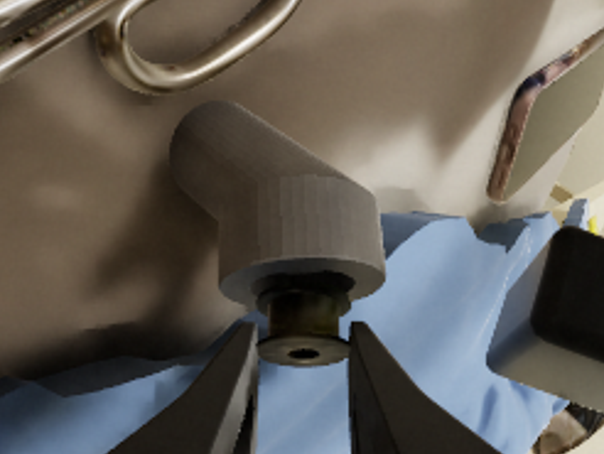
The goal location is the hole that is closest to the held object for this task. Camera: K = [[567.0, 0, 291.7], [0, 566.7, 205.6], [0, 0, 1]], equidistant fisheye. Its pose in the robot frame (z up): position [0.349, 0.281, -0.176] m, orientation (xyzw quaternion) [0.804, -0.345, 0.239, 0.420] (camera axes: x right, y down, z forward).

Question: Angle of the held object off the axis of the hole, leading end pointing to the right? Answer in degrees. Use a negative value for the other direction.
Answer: +3
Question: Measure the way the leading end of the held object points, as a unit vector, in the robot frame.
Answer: [0.69, -0.13, -0.71]
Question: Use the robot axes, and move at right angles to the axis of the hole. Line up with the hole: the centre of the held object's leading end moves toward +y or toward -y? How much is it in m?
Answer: 0.0025 m +y
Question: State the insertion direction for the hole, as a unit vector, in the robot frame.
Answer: [0.69, 0.01, -0.72]
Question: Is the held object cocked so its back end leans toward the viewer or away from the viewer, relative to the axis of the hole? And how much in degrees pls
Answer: 7 degrees toward
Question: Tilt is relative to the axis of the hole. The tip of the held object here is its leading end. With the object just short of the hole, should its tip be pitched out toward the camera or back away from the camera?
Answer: Out toward the camera
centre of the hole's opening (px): [302, 287]
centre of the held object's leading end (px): [304, 302]
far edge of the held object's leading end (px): [304, 320]
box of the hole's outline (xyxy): [249, 269, 354, 302]
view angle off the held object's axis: 66 degrees
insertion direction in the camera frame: [-0.04, -0.90, 0.44]
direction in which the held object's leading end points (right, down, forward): [0.01, -0.84, 0.55]
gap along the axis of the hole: 0.0025 m
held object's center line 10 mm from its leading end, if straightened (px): [306, 347]
